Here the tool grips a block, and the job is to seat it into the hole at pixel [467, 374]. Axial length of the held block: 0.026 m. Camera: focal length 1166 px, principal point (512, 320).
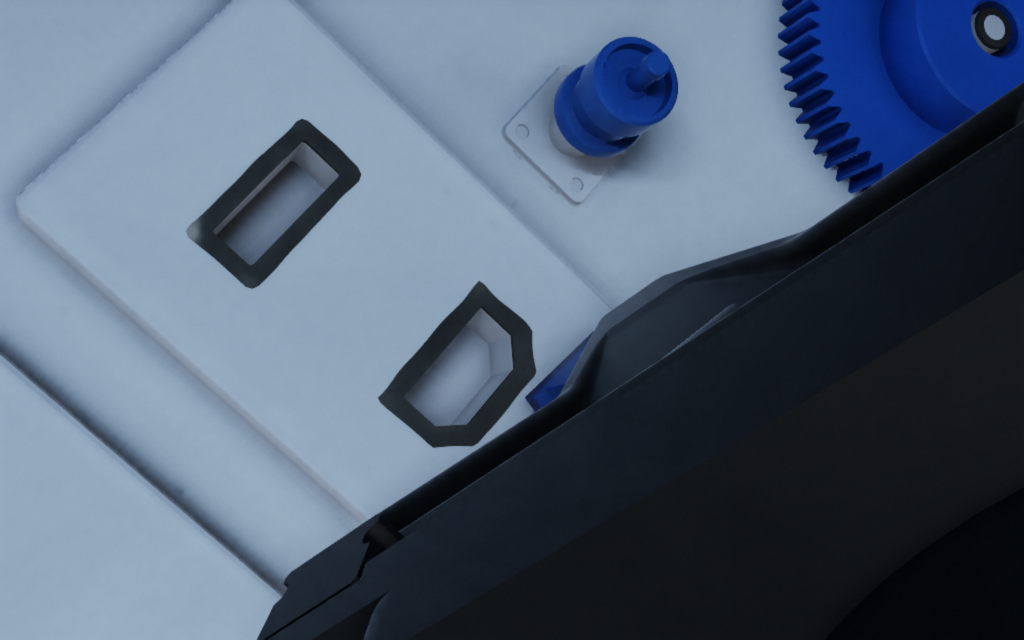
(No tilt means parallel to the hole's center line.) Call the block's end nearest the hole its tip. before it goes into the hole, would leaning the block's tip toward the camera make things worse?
yes

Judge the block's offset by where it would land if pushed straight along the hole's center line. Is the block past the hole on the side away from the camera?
Yes

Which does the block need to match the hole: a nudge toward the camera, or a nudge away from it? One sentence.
It needs a nudge toward the camera.

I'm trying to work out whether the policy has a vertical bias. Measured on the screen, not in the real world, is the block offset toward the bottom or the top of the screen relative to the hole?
Bottom

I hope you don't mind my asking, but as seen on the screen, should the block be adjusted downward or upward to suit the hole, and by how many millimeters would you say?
Upward, 6.1 mm
